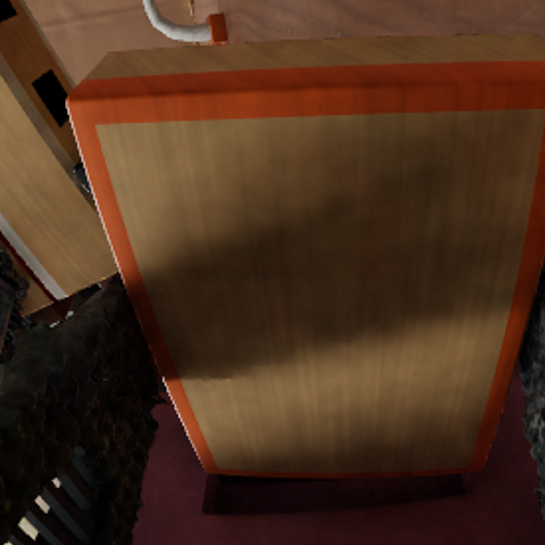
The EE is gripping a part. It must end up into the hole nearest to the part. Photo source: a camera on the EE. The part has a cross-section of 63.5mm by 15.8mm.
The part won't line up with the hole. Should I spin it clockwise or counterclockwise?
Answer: Spin it 4.8° counterclockwise.
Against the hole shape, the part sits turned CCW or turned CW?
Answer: CW
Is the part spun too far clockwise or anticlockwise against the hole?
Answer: clockwise
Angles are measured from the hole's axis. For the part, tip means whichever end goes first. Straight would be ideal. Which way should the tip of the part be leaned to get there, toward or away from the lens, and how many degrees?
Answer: Toward the lens, 12.5°
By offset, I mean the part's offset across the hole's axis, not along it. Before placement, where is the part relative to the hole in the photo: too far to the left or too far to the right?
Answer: It's too far to the right.
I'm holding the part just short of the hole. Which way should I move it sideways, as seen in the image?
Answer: Left.
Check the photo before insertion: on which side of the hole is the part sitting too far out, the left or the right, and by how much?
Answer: The right, 2.5 mm
